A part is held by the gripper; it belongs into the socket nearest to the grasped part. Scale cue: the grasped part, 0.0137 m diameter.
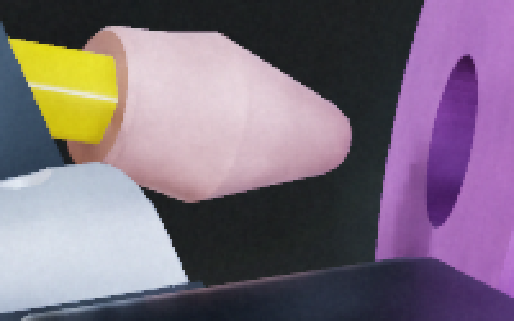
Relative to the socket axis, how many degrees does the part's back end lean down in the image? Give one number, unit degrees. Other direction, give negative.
1
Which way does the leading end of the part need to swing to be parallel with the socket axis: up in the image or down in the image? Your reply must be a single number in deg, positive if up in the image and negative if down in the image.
-1
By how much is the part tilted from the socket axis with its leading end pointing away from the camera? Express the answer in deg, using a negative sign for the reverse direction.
22
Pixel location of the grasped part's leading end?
[334, 139]
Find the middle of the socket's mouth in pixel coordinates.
[451, 140]
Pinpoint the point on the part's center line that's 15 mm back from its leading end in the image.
[177, 113]
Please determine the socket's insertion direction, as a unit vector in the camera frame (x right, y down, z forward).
[0.97, 0.19, 0.11]
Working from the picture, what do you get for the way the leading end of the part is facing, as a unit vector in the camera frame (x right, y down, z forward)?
[0.86, 0.17, 0.48]
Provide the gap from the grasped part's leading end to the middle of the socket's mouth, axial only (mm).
9.9
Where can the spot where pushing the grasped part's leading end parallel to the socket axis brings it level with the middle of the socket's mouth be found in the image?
[448, 161]
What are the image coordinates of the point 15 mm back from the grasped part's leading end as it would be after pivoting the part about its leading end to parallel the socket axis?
[158, 105]
